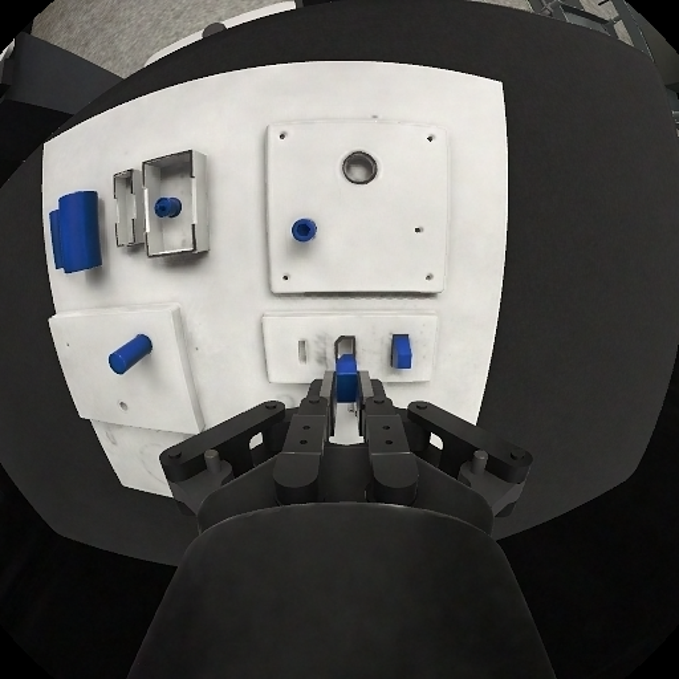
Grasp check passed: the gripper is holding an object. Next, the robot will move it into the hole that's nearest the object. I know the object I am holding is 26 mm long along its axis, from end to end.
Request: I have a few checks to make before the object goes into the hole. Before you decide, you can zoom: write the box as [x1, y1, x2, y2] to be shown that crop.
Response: [260, 320, 400, 460]
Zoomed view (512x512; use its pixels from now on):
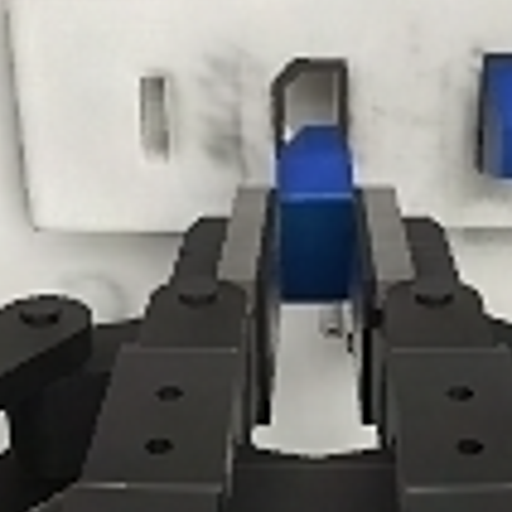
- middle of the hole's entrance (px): (310, 118)
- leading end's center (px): (311, 168)
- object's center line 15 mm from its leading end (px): (314, 215)
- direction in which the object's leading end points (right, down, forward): [-0.01, -0.44, 0.90]
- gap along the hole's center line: 9.9 mm
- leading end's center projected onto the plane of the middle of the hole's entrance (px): (311, 145)
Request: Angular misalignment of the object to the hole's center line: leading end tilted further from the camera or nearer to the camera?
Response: nearer
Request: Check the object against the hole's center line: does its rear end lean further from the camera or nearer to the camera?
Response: further
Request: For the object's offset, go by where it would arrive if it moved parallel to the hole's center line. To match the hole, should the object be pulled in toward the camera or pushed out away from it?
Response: Pulled in
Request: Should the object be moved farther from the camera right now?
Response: No
